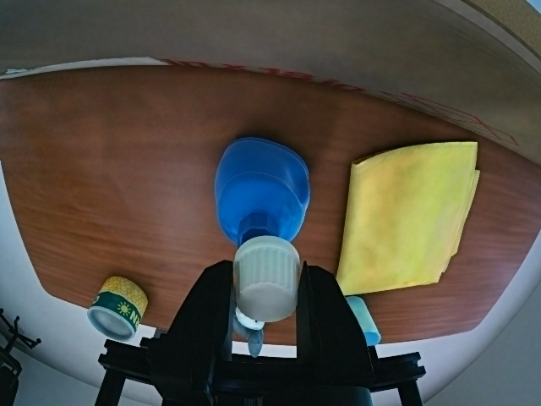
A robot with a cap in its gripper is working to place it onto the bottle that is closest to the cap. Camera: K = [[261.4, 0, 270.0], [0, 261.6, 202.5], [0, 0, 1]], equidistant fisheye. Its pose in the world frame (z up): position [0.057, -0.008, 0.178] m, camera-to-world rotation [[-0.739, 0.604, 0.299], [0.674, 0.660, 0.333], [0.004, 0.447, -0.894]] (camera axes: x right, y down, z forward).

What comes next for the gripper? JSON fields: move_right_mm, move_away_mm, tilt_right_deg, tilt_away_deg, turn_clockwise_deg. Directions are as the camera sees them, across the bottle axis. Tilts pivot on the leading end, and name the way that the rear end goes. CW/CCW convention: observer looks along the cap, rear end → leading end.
{"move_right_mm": -4.3, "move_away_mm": 4.7, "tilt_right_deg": 0, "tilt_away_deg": 0, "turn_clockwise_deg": 0}
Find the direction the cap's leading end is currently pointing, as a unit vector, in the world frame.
[0.00, 0.00, -1.00]
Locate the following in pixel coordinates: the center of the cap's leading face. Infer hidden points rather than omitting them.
[267, 260]
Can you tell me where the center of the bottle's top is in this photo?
[257, 243]
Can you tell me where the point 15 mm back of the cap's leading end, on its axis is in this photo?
[266, 287]
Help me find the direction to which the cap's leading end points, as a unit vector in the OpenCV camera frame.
[0.00, -0.45, 0.89]
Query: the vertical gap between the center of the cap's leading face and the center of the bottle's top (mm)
18.3
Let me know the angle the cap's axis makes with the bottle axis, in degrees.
0
